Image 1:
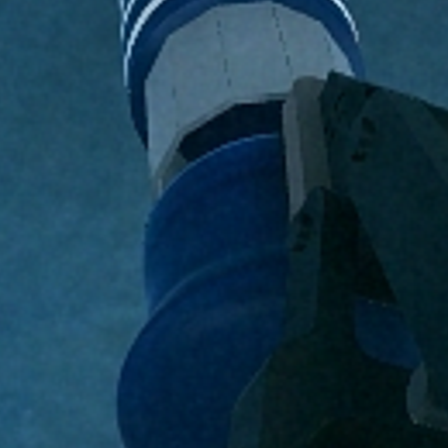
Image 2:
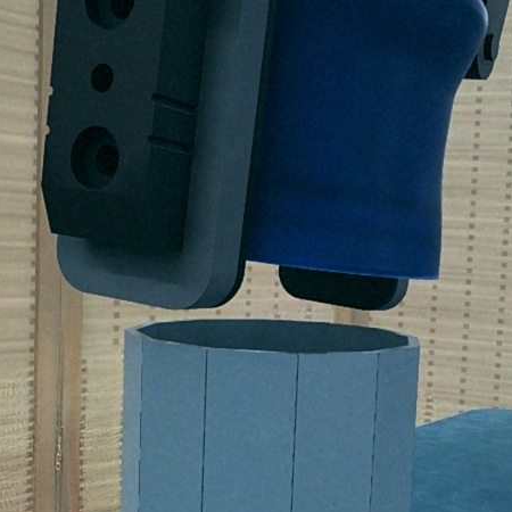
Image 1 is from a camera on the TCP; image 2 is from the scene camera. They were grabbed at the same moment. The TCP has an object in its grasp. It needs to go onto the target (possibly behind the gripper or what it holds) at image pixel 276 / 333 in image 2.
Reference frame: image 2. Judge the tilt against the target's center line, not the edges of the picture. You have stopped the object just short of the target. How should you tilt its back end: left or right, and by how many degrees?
Left, 5°
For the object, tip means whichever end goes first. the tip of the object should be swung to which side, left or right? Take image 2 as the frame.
right
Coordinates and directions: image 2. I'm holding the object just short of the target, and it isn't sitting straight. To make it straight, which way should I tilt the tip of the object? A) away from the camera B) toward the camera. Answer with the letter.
B
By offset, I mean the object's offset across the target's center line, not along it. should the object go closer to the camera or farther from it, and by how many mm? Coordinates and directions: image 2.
closer to the camera, 5.0 mm
